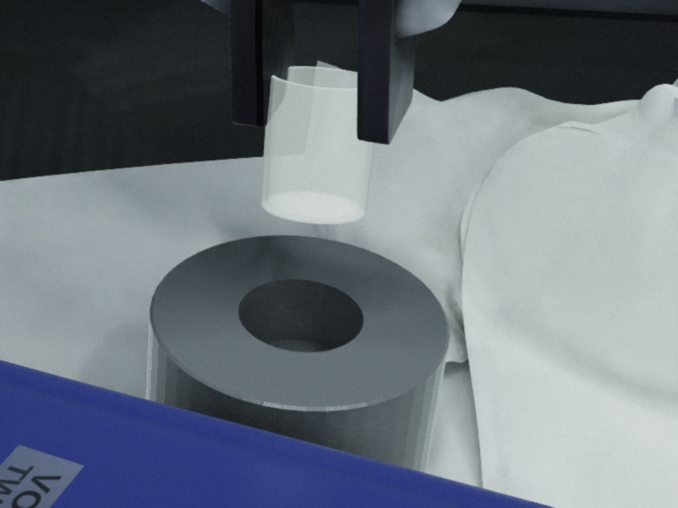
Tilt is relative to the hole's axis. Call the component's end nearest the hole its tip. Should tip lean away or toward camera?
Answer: away
